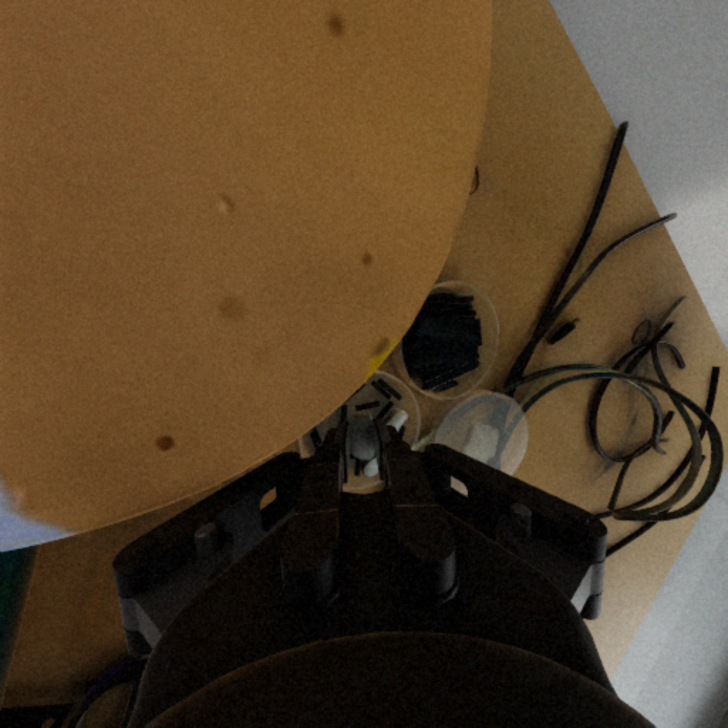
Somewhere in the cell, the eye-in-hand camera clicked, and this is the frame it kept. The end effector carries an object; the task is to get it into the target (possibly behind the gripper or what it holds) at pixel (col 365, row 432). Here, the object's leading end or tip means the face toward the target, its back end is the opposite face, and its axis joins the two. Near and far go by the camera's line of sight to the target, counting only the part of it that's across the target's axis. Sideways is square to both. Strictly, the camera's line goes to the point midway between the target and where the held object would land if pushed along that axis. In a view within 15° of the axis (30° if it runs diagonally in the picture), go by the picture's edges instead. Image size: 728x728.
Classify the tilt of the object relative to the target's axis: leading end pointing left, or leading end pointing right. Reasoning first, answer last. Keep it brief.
Leading end at (361, 434)
10 mm back along its center line: (361, 440)
If it were straight, that would be at (365, 441)
The difference has a component of 3.0 px left
At about 1.56 px/mm, that's 3.0 / 1.56 = 1.9 mm
Its back end leans asin(1.9 / 10) = 11° that way, so its leading end points right
Answer: right

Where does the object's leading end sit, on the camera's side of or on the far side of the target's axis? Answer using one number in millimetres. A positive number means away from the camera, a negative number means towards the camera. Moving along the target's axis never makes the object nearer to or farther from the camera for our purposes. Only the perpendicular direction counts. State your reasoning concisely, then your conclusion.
Leading end at (361, 434), target at (365, 432)
Gap along the axis ≈ 3.4 mm
Pushed straight in, it lands at (359, 431)
Its miss has a component of 3.5 px towards the camera
Scale that way ≈ 1.22 px/mm
Offset = 3.5 / 1.22 = 2.9 mm
Answer: -2.9

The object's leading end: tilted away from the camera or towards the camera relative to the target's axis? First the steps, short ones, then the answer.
Leading end at (361, 434)
10 mm back along its center line: (361, 440)
If it were straight, that would be at (365, 441)
The difference has a component of 2.8 px towards the camera
At about 1.32 px/mm, that's 2.8 / 1.32 = 2.1 mm
Its back end leans asin(2.1 / 10) = 12° that way, so its leading end points away from the camera
Answer: away
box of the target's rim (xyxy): [301, 373, 418, 488]
